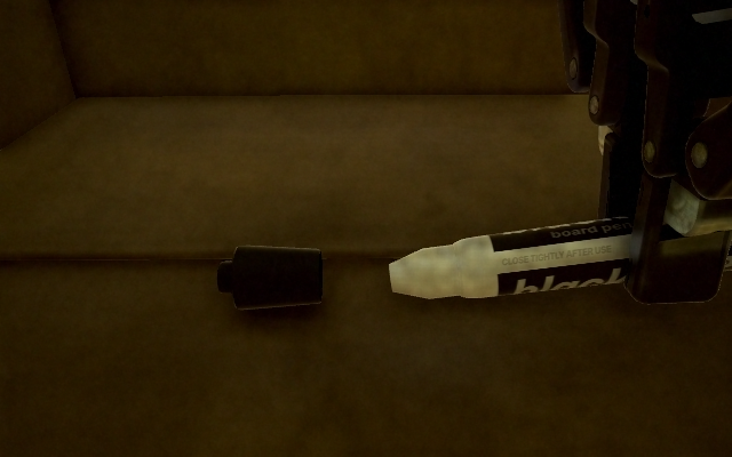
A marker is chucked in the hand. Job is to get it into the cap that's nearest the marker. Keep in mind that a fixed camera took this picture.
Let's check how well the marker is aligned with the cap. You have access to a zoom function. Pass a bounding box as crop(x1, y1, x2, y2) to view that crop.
crop(260, 100, 590, 430)
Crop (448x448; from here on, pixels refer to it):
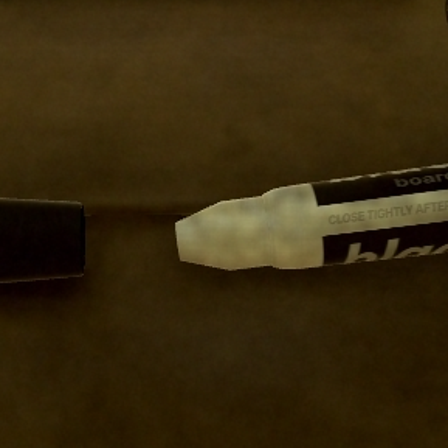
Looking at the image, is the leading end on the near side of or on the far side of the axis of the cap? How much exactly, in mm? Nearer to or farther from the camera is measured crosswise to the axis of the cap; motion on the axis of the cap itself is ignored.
Unclear from this view: somewhere between 1 mm to the near side and 17 mm to the far side. I'd look again from closer, or from another side.
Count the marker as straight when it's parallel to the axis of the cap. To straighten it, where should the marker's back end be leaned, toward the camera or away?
It should be leaned away from the camera.
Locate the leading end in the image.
[178, 241]
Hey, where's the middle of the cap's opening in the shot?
[81, 239]
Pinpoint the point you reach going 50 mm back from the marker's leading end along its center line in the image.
[421, 211]
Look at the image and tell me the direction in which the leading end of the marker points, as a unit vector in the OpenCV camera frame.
[-0.99, 0.13, 0.10]
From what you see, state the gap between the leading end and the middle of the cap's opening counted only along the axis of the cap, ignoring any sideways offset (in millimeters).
20 mm
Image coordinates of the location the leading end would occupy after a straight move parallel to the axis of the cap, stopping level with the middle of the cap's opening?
[82, 243]
